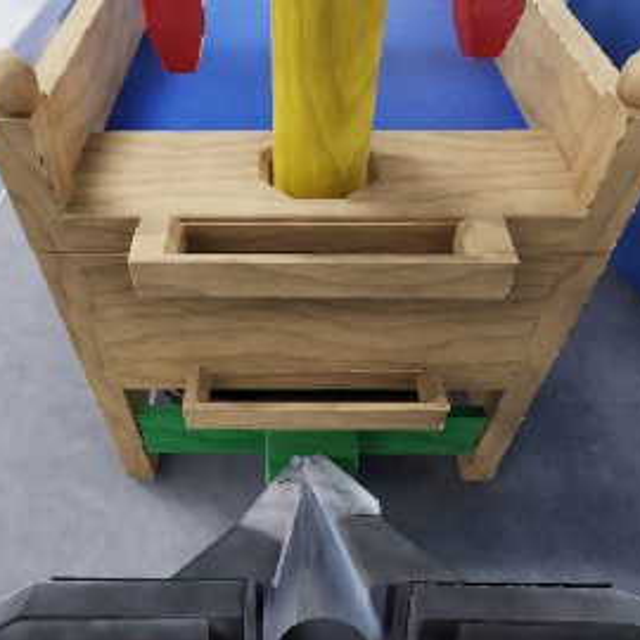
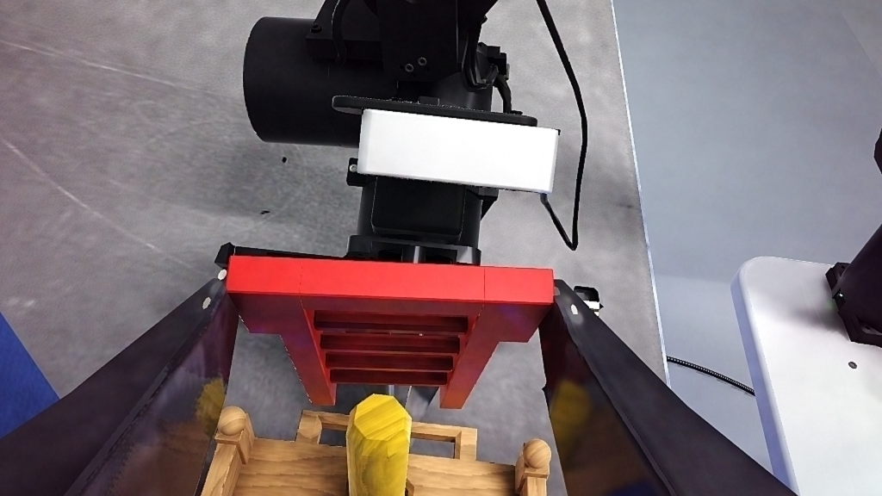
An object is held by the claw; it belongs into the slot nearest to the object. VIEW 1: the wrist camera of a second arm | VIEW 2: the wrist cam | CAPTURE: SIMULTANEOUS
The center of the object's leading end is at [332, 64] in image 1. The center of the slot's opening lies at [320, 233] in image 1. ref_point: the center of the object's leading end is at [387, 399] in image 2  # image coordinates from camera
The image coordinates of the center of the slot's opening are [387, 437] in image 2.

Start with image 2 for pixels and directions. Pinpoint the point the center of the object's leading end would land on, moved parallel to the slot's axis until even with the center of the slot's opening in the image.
[386, 437]
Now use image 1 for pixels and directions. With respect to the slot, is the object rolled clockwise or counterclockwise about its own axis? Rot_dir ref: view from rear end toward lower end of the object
Counterclockwise
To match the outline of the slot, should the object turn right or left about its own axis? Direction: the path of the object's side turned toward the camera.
Left
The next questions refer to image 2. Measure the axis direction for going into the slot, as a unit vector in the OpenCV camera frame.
[-0.08, 0.67, 0.74]
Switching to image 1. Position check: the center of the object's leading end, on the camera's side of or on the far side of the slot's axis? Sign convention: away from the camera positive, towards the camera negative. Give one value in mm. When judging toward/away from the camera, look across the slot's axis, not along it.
0
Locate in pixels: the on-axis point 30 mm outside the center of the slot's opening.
[332, 35]
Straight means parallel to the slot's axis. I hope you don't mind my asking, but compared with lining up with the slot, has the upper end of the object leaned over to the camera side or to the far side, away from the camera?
Far side
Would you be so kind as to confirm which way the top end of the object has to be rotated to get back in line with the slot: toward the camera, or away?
Toward
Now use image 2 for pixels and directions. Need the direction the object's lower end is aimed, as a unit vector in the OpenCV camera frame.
[-0.08, 0.42, 0.91]
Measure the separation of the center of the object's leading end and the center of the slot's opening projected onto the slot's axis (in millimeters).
26
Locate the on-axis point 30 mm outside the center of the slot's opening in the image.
[389, 393]
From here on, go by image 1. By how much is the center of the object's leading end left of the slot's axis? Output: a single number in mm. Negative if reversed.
0
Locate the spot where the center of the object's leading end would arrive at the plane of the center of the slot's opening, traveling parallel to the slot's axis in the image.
[322, 232]
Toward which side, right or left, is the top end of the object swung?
left
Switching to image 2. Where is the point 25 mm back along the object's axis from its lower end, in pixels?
[388, 380]
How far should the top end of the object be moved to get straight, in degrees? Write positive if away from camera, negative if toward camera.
+18°
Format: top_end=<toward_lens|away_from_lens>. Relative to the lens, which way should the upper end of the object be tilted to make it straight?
top_end=away_from_lens
